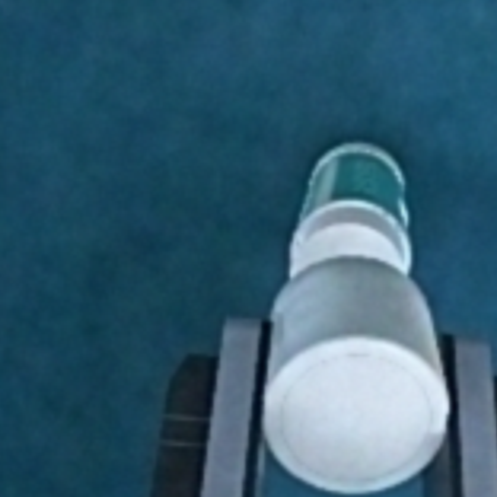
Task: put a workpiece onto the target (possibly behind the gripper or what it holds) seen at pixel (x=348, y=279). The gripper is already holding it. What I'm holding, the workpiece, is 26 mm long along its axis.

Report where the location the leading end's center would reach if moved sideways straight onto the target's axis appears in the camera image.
[340, 345]
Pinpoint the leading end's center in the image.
[350, 328]
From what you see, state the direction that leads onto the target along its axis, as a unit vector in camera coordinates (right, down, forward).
[0.02, -0.41, 0.91]
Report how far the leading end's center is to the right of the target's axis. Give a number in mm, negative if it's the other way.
1
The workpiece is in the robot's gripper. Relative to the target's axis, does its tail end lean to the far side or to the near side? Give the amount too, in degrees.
Far side, 8°
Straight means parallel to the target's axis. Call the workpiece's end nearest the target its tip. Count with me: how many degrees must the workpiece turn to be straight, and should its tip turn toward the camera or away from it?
8 degrees, away from the camera.
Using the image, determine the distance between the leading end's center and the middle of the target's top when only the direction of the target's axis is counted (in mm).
34 mm
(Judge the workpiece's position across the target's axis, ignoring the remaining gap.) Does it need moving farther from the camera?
Yes.
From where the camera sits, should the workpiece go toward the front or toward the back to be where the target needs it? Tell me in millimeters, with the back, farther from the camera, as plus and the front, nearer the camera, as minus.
+3 mm
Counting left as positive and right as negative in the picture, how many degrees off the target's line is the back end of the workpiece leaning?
-4°
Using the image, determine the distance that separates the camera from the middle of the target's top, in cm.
18.6 cm
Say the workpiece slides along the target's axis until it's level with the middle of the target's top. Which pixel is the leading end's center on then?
[356, 265]
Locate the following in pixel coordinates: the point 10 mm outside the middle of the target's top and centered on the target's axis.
[346, 296]
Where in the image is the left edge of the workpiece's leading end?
[269, 323]
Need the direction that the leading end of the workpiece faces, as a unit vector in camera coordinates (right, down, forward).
[-0.04, -0.53, 0.84]
